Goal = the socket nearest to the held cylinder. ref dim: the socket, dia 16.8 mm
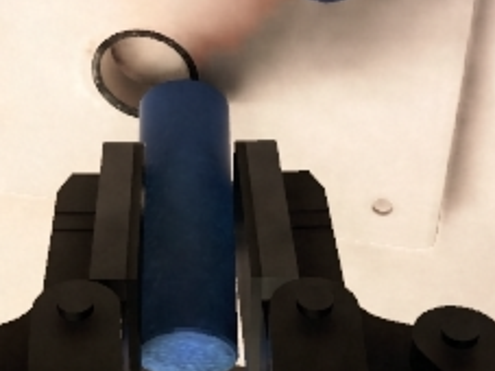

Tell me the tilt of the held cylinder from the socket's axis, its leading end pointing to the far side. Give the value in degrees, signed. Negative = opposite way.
-10

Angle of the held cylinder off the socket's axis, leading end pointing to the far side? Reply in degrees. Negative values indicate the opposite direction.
-10

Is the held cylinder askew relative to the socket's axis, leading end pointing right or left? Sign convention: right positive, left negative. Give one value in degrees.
-14

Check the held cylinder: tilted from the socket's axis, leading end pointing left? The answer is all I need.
yes
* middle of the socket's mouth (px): (144,75)
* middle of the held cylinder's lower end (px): (184,107)
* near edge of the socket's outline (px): (156,39)
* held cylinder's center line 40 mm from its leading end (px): (185,303)
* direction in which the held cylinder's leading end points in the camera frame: [0.01, -0.74, 0.67]
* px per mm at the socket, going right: 5.6
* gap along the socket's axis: 5.7 mm
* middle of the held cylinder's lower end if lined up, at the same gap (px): (137,93)
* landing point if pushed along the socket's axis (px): (190,88)
